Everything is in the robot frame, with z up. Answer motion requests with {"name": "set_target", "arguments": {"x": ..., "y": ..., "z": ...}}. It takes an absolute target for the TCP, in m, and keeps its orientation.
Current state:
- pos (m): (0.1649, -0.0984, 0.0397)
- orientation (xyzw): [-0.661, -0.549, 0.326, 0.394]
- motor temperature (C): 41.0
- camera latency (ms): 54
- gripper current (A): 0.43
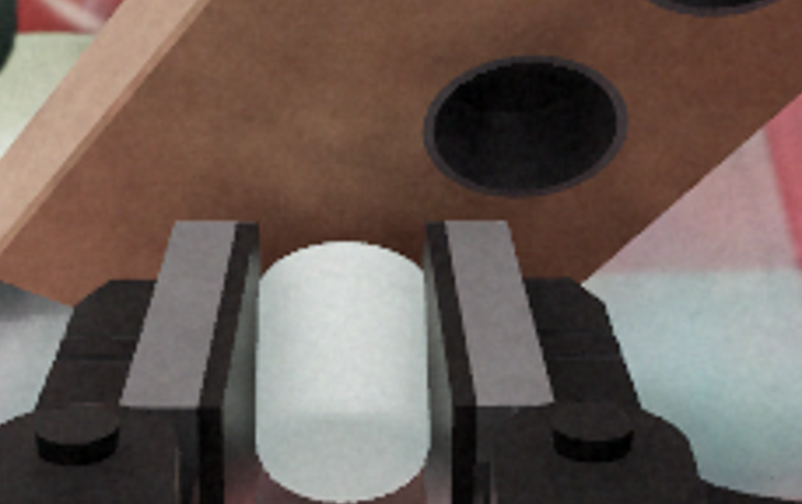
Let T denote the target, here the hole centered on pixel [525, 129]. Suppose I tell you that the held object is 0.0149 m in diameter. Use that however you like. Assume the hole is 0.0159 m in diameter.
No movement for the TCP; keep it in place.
{"name": "set_target", "arguments": {"x": 0.1649, "y": -0.0984, "z": 0.0397}}
